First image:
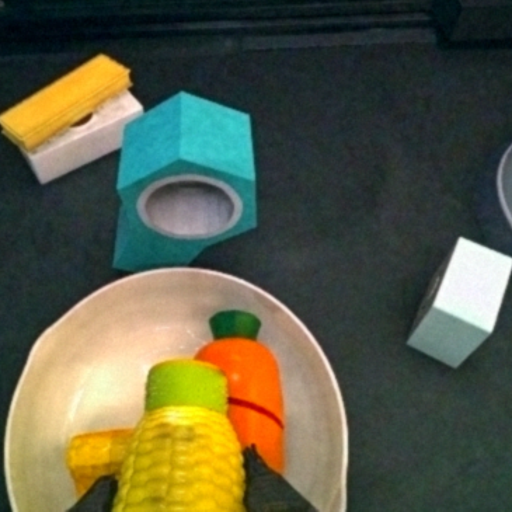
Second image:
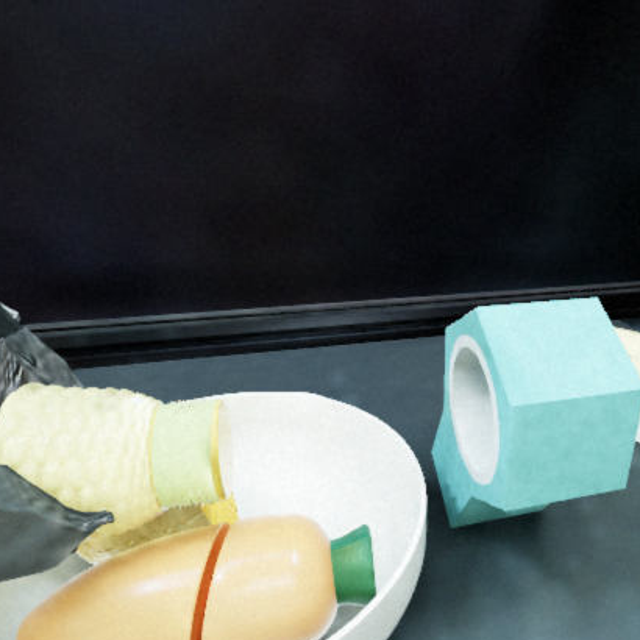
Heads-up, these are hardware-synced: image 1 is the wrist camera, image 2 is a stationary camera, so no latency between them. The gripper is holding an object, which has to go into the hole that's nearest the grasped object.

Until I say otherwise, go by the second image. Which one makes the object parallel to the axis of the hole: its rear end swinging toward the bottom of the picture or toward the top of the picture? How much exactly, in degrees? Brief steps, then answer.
Leading end at (226, 449)
30 mm back along its center line: (88, 463)
If it were straight, that would be at (88, 468)
The difference has a component of 4.5 px toward the top of the picture
At about 4.32 px/mm, that's 4.5 / 4.32 = 1.0 mm
Its rear end leans asin(1.0 / 30) = 2° that way, so its leading end points toward the bottom of the picture
Answer: down, 2°

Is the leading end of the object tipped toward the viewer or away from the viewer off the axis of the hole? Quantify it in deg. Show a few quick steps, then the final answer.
If it were straight, the object would be seen about 98° from end-on
It's seen about 98° from end-on
Its rear end leans 98 - 98 = 0°
Answer: 0°

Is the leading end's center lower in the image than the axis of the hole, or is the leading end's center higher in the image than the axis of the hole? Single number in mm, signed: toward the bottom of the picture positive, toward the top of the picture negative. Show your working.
Leading end at (226, 449), hole at (470, 409)
Gap along the axis ≈ 63.8 mm
Pushed straight in, it lands at (469, 415)
Its miss has a component of 6.2 px toward the bottom of the picture
Scale that way ≈ 3.6 px/mm
Offset = 6.2 / 3.6 = 1.7 mm
Answer: +1.7
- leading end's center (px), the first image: (186, 374)
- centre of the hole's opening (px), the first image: (189, 209)
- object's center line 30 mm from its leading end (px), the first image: (183, 479)
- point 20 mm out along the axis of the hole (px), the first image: (189, 252)
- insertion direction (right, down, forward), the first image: [0.01, -0.79, 0.61]
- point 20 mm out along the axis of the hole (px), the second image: (400, 418)
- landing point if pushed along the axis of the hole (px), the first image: (188, 213)

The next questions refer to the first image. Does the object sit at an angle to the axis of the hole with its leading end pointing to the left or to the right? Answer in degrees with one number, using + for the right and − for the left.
+1
